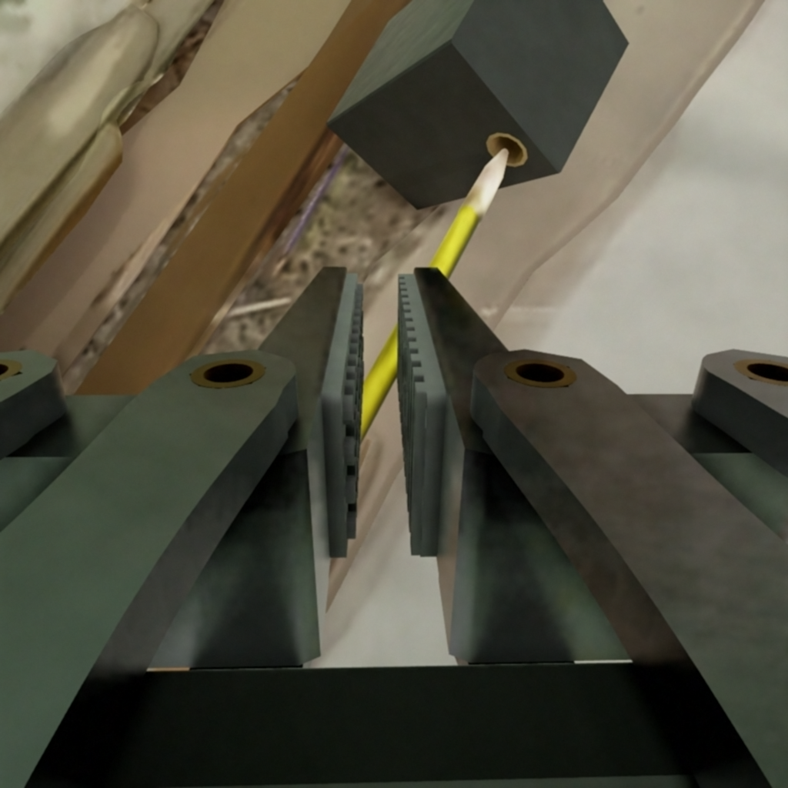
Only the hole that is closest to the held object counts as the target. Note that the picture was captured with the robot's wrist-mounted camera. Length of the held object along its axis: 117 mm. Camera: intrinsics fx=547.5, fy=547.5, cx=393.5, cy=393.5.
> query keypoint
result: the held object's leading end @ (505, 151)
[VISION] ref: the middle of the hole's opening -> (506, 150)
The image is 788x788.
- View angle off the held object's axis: 42°
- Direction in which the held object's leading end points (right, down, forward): [0.43, -0.82, 0.38]
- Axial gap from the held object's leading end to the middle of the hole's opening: 0.8 mm
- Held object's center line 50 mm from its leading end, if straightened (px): (413, 318)
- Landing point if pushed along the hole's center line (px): (506, 149)
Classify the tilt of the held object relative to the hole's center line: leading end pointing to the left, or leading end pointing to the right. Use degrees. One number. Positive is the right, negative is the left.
0
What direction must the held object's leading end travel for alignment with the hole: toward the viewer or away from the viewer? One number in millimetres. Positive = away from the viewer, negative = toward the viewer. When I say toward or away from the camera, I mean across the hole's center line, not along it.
+0.2
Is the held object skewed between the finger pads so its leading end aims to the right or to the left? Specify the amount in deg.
Right, 27°
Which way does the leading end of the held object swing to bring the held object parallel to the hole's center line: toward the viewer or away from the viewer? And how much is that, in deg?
Toward, 14°
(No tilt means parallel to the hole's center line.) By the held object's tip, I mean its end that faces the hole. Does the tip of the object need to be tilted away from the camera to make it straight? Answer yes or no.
no
